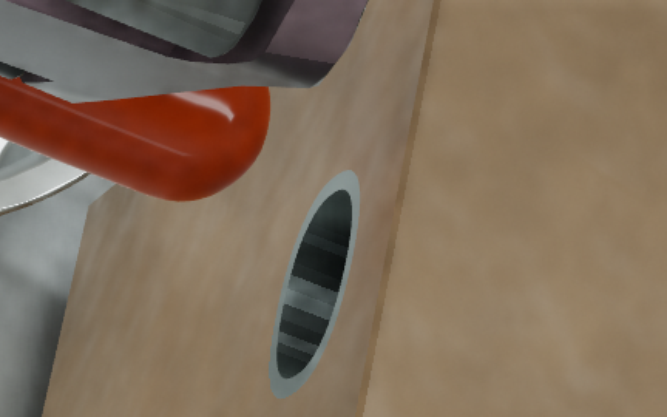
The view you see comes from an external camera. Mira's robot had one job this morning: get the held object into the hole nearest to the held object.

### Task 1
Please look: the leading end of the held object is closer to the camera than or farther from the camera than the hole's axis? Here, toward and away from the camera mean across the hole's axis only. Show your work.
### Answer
Leading end at (261, 138), hole at (314, 283)
Gap along the axis ≈ 9.1 mm
Pushed straight in, it lands at (346, 172)
Its miss has a component of 11.0 px farther from the camera
Scale that way ≈ 3.7 px/mm
Offset = 11.0 / 3.7 = 3.0 mm
Answer: Farther
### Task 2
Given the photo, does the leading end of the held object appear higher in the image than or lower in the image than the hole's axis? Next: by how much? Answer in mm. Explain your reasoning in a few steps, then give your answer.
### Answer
Leading end at (261, 138), hole at (314, 283)
Gap along the axis ≈ 9.1 mm
Pushed straight in, it lands at (346, 172)
Its miss has a component of 115.7 px up in the image
Scale that way ≈ 10.67 px/mm
Offset = 115.7 / 10.67 = 10.8 mm
Answer: Higher, 10.8 mm
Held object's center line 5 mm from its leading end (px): (214, 119)
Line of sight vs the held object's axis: 72°
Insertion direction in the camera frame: [0.88, 0.32, 0.35]
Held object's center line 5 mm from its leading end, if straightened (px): (214, 119)
